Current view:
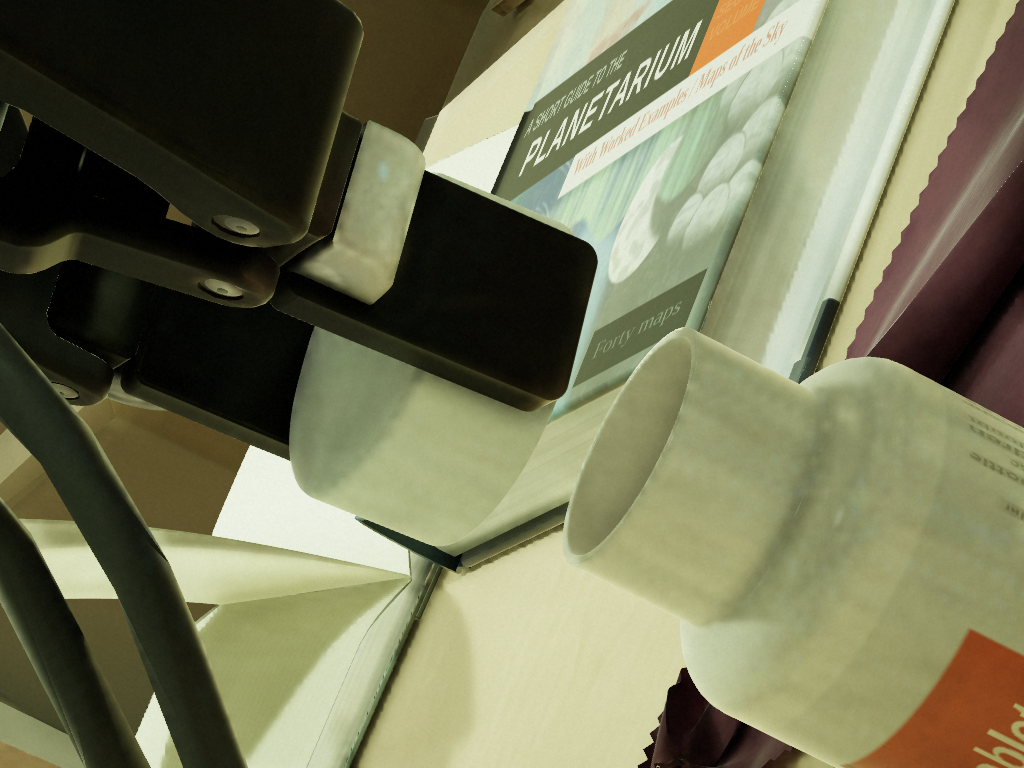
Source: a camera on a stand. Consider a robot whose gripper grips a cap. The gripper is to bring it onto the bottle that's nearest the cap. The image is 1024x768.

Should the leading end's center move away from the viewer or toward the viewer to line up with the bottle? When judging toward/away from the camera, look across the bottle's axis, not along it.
toward
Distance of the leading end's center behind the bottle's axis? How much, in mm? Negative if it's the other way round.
+2
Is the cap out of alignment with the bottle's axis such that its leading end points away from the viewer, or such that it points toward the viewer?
away
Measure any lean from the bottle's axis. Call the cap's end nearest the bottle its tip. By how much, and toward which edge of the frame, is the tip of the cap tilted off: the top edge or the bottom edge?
4° toward the top edge
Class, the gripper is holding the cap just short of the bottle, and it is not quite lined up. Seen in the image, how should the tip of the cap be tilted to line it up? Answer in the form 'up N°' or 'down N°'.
down 4°
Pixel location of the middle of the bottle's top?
x=627, y=444
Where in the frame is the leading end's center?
x=495, y=383
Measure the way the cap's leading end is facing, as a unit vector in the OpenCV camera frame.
[0.86, 0.35, 0.36]
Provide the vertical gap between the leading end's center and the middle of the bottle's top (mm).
19
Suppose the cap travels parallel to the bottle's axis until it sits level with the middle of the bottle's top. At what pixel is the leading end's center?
x=621, y=447
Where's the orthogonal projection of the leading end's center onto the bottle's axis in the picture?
x=500, y=380
